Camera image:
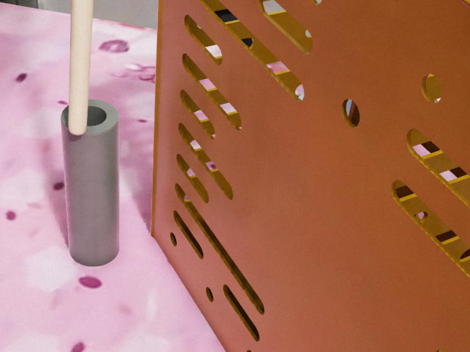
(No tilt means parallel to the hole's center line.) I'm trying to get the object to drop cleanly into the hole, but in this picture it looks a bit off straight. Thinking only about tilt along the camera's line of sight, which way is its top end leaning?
Away from the camera
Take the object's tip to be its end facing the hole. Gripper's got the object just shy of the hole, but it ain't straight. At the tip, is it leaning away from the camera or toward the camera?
Toward
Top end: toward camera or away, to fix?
toward
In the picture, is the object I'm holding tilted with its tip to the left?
Yes
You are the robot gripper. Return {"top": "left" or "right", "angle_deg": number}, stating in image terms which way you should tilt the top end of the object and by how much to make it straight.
{"top": "left", "angle_deg": 4}
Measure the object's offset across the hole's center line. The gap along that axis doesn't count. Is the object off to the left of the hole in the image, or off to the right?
It's off to the left.
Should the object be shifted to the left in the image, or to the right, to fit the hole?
It should be shifted to the right.
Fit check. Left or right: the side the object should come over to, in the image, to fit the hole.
Right
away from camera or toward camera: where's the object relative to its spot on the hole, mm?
toward camera, 7.2 mm
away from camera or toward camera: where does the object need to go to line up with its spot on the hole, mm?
away from camera, 7.2 mm
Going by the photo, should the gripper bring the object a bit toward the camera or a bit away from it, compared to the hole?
A bit away from the camera, 7.2 mm.
